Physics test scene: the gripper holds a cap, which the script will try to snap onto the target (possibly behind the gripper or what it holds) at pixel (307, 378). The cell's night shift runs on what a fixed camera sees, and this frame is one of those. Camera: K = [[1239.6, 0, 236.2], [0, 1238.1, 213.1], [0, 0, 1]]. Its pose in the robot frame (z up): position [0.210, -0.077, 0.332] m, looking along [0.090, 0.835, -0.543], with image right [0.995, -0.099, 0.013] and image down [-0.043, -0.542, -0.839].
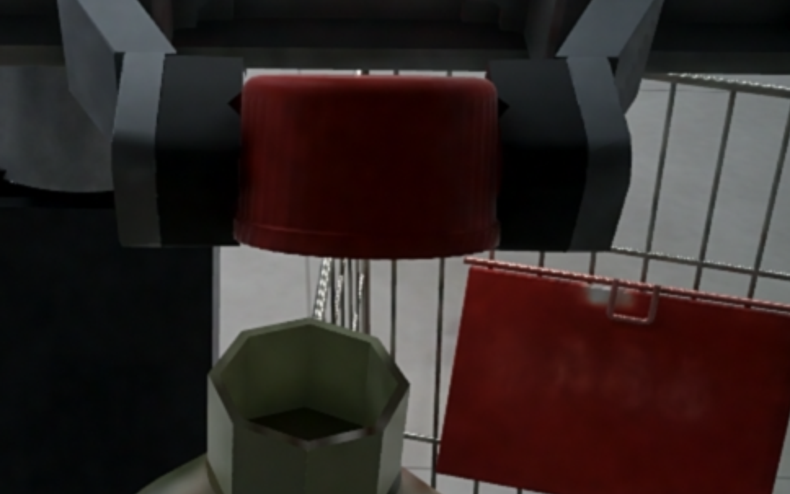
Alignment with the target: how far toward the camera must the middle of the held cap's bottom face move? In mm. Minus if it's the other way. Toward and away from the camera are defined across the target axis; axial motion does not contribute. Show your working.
Bottom at (364,239), target at (307,378)
Gap along the axis ≈ 21.4 mm
Pushed straight on, it lands at (353,378)
Its miss has a component of 3.7 px away from the camera
Scale that way ≈ 5.14 px/mm
Offset = 3.7 / 5.14 = 0.7 mm
Answer: 0.7

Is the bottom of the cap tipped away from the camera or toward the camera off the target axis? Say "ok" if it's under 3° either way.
toward

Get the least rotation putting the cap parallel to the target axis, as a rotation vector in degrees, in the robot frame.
[26, -3, 0]

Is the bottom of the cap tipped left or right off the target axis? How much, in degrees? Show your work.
Bottom at (364,239)
10 mm back along its center line: (367,154)
If it were straight, that would be at (371,165)
The difference has a component of 4.2 px left
At about 8.77 px/mm, that's 4.2 / 8.77 = 0.5 mm
Its rear end leans asin(0.5 / 10) = 3° that way, so its bottom points right
Answer: right, 3°

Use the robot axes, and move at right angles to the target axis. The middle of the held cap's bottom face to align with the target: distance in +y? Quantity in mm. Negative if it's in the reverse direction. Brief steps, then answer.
Move right ≈ -5.7 mm, along [0.98, -0.21, 0.00]
Move away from the camera ≈ -0.7 mm, along [0.21, 0.98, 0.00]
y: -5.7 × -0.21 + -0.7 × 0.98 = 0.5 mm
Answer: 0.5

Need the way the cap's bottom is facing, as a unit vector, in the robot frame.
[-0.04, -0.43, -0.90]

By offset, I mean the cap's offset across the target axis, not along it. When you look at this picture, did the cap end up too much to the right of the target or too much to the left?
right

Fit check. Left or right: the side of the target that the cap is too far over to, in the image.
Right

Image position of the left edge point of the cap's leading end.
(233,235)

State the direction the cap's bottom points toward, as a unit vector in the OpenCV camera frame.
[-0.01, 0.99, 0.13]

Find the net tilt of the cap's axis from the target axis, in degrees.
26°
